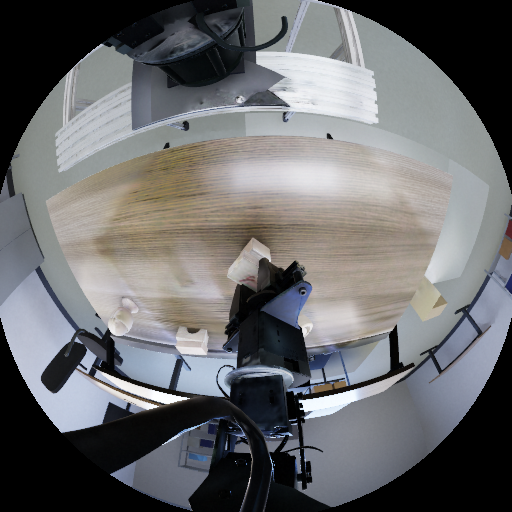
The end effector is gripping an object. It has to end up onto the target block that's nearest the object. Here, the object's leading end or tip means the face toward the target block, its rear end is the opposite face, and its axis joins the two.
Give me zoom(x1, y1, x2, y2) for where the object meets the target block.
zoom(220, 210, 320, 310)
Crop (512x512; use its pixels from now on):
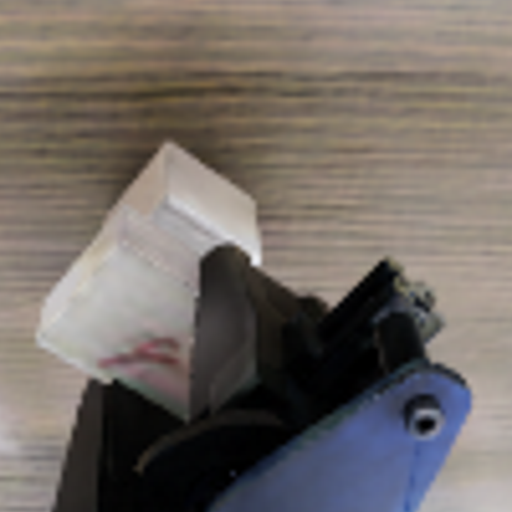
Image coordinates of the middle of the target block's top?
(178, 270)
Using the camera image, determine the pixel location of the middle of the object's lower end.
(199, 327)
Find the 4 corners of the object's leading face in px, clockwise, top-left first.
(124, 202), (348, 350), (262, 431), (43, 300)
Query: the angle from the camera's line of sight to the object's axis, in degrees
35
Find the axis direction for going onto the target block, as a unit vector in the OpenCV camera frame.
[0.01, -0.51, 0.86]
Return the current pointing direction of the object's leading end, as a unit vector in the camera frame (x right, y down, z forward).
[-0.01, -0.49, 0.87]
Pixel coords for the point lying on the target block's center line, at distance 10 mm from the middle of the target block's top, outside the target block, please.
(177, 294)
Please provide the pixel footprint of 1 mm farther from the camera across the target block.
3.6
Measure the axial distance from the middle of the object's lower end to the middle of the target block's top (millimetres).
25
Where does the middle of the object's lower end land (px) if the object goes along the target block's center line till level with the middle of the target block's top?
(198, 262)
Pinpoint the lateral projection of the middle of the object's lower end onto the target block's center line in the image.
(177, 334)
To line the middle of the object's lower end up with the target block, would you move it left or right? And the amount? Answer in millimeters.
5 mm left
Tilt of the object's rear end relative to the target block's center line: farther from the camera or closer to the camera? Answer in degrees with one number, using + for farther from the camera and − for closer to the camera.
-1
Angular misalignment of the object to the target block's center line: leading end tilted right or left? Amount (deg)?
1 degree left
